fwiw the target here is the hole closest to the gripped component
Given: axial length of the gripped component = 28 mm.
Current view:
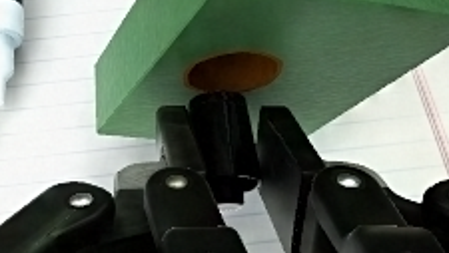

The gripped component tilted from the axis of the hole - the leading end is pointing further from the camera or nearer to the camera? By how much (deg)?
0.8° nearer
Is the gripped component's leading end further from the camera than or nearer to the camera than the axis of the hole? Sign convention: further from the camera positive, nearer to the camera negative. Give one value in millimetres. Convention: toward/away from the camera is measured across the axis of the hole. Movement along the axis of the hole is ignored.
11.0
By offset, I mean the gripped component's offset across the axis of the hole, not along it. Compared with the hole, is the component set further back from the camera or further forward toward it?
Further back
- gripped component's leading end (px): (216,101)
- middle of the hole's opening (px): (231,73)
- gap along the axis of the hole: 2.1 mm
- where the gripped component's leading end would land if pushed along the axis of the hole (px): (216,94)
